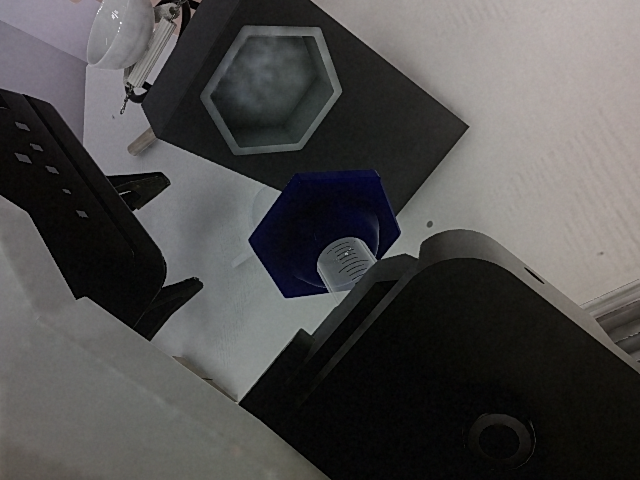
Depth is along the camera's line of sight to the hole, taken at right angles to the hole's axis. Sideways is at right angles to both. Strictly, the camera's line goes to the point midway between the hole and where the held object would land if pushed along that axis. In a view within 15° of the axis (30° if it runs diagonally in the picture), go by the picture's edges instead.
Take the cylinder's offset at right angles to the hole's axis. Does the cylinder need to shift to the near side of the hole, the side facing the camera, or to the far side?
near
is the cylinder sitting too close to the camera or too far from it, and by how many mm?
too far from the camera, 1.1 mm
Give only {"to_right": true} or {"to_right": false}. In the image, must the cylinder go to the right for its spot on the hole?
{"to_right": true}
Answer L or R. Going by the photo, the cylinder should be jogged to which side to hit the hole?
R
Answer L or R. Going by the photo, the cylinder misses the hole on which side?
L
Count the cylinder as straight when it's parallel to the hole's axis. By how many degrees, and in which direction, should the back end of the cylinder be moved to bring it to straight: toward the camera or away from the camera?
7.4°, away from the camera
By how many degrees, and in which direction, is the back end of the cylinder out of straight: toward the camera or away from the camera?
7.4°, toward the camera
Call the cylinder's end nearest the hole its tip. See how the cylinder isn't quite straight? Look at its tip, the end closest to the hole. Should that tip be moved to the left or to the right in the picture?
Left
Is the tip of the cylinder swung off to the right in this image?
Yes.
